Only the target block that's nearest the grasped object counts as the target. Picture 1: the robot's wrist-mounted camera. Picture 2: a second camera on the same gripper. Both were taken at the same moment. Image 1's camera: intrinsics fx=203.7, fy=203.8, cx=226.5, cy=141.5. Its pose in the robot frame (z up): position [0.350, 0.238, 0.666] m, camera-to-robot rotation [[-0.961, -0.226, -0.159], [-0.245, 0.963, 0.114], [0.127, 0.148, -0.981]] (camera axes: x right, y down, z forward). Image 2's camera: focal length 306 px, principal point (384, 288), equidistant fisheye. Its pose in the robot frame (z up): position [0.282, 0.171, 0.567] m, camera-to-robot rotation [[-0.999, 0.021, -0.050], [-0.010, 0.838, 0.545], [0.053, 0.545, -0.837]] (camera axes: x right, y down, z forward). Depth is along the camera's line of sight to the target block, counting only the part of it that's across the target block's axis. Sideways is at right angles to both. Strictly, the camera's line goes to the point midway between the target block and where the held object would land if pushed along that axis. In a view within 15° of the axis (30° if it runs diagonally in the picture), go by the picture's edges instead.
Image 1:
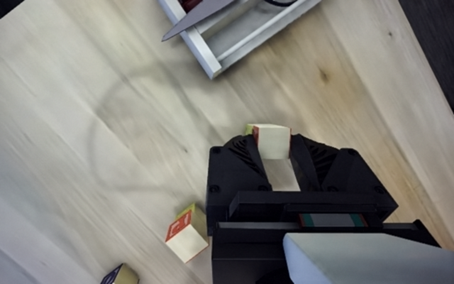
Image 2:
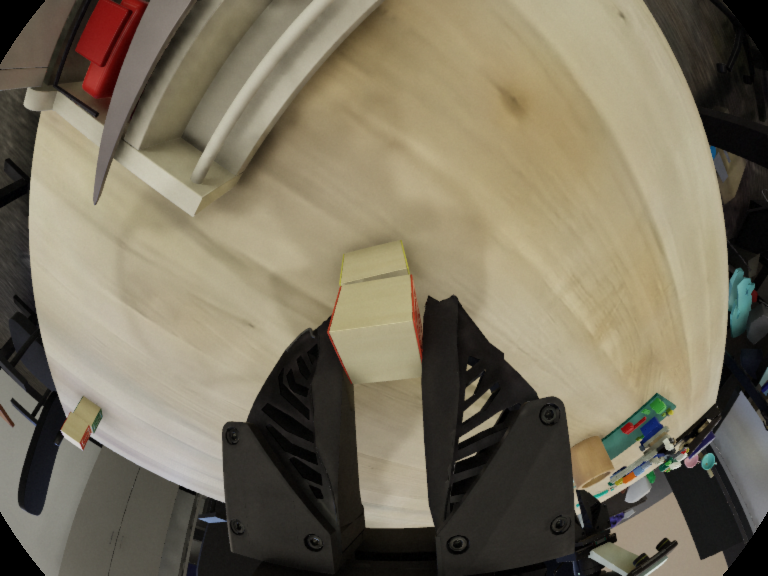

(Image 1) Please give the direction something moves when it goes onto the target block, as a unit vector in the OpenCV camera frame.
[-0.13, -0.15, 0.98]
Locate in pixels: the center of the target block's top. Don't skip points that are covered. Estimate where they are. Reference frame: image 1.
(265, 139)
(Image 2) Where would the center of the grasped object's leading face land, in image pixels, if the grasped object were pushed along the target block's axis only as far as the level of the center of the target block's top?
(382, 302)
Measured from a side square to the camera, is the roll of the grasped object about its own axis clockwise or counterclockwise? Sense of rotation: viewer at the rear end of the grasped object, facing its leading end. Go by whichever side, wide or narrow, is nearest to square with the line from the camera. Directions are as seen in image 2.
Counterclockwise
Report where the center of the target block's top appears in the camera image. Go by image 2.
(381, 303)
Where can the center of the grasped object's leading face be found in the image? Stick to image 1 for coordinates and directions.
(266, 139)
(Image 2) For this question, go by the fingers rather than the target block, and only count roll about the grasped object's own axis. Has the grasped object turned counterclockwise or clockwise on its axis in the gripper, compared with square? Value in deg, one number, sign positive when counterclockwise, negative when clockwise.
0
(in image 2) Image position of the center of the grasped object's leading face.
(383, 307)
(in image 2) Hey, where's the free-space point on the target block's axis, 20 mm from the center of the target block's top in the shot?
(384, 333)
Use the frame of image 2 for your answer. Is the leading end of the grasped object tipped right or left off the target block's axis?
Right
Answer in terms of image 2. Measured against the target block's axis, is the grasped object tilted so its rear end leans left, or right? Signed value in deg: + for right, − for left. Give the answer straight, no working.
-6
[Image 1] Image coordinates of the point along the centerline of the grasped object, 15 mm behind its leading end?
(270, 141)
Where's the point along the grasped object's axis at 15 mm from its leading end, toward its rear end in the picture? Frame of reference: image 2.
(381, 330)
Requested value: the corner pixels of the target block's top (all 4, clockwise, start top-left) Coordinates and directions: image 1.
(251, 125), (279, 125), (278, 152), (251, 153)
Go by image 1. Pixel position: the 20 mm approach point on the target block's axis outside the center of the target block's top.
(271, 142)
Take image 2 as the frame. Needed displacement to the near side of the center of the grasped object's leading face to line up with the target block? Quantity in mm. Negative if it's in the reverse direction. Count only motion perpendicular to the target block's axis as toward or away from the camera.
-0.4
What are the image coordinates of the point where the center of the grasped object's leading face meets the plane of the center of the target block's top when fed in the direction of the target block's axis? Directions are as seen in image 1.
(265, 138)
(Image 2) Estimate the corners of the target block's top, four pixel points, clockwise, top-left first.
(338, 284), (408, 267), (420, 320), (357, 334)
